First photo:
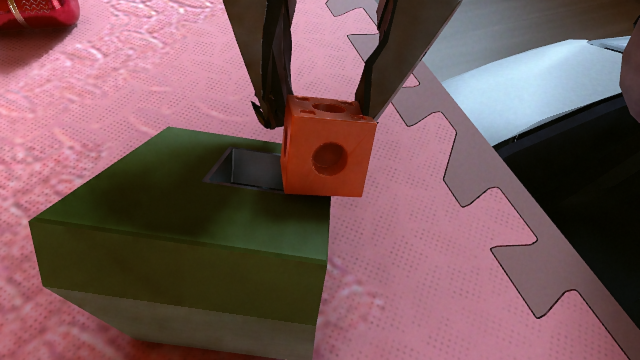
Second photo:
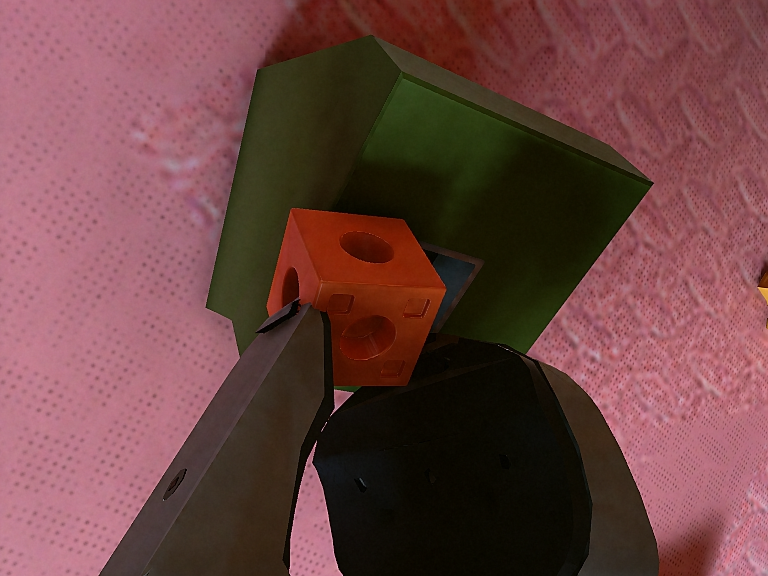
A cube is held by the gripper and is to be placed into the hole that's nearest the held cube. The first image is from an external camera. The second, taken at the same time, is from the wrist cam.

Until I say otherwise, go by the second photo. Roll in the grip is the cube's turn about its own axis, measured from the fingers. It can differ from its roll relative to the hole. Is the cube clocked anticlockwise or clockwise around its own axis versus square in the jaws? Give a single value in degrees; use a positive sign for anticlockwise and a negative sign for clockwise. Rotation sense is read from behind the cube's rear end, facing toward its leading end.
11.1
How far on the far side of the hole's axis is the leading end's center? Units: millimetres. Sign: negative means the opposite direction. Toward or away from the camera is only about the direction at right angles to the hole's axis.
-15.8
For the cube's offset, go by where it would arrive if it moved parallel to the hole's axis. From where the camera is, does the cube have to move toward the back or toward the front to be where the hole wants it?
back
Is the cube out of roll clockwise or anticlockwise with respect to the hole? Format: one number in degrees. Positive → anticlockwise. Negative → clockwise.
11.4
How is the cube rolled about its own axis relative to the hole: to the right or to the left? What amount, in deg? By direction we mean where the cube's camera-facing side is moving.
left, 11.4°
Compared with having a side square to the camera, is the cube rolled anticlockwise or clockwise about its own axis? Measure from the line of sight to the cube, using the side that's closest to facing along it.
clockwise
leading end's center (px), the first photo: (318, 178)
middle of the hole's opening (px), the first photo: (263, 168)
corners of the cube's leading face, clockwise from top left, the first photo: (280, 161), (346, 166), (362, 198), (284, 194)
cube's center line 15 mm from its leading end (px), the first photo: (326, 125)
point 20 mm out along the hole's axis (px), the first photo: (269, 100)
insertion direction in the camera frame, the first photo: [-0.14, 0.90, 0.42]
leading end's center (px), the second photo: (334, 262)
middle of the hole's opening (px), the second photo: (392, 301)
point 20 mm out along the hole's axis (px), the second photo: (430, 375)
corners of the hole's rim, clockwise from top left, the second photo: (367, 232), (476, 264), (414, 358), (308, 337)
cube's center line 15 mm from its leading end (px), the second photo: (359, 318)
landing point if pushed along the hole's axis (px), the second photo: (331, 255)
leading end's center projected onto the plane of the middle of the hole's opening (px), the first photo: (317, 186)
